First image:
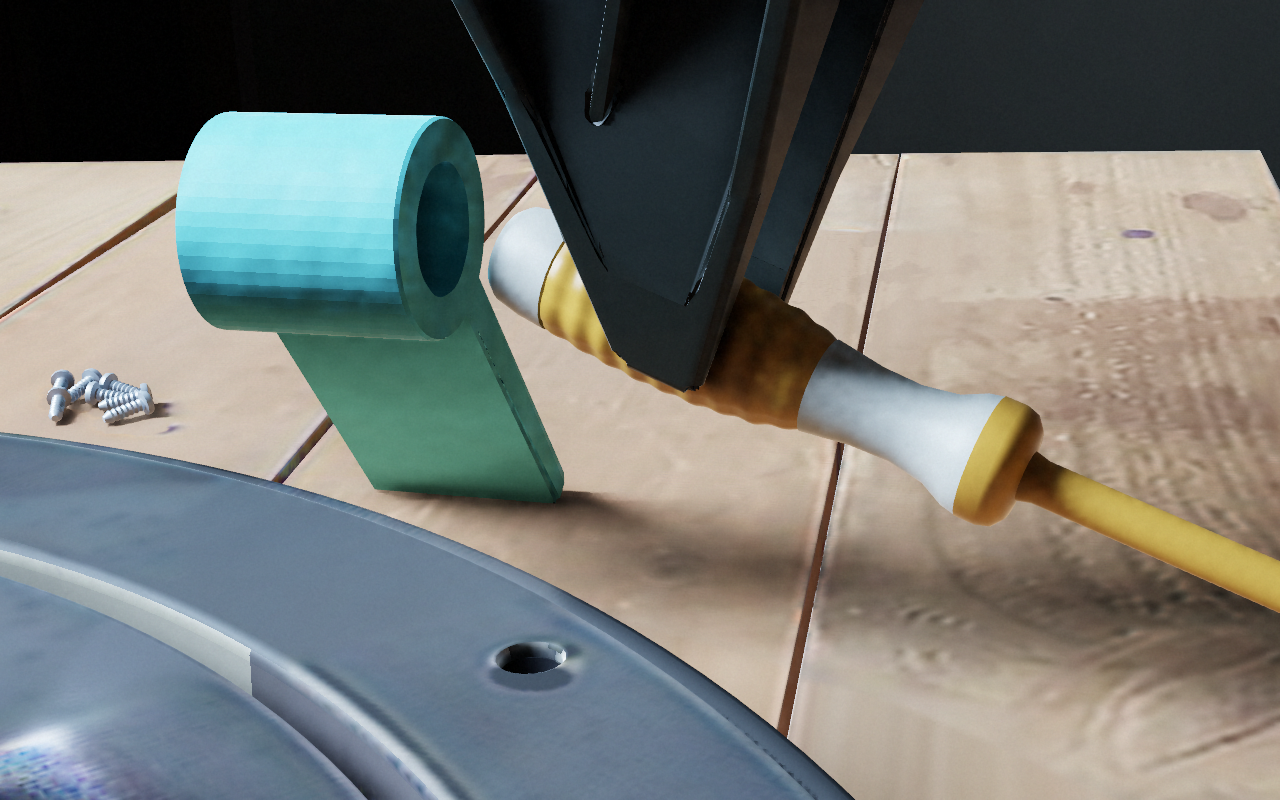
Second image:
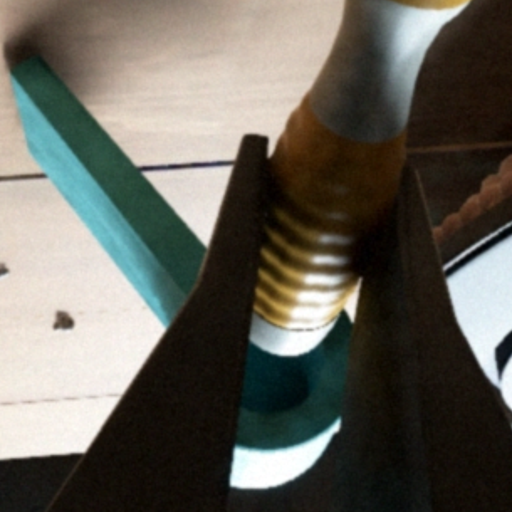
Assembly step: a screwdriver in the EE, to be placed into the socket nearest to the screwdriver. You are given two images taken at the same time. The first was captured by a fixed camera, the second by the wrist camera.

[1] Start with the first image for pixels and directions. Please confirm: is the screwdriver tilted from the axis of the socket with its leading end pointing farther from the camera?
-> yes
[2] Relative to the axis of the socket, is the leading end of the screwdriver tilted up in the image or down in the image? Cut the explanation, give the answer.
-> up
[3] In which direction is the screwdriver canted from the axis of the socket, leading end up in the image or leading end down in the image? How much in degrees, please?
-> 20 degrees up
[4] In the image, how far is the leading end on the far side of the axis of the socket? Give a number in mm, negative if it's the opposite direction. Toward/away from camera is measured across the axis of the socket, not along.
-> -0.6
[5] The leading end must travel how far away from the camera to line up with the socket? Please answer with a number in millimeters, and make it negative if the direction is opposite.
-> 0.6
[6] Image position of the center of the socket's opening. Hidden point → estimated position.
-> (443, 229)
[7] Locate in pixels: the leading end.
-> (506, 248)
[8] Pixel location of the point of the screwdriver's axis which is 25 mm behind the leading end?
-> (665, 318)
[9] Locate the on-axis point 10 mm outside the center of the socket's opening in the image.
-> (511, 231)
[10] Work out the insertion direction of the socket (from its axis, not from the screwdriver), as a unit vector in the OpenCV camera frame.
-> [-0.95, -0.06, 0.30]
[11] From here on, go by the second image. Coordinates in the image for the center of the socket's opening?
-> (267, 356)
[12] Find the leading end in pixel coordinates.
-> (279, 326)
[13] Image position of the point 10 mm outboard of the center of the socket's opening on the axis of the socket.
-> (272, 338)
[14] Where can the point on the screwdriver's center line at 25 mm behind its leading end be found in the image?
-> (316, 223)
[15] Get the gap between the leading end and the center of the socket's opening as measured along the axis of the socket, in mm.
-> 9.6
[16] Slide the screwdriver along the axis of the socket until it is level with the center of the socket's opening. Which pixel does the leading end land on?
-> (274, 344)
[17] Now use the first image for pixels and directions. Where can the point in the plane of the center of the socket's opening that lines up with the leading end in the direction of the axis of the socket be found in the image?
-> (441, 245)
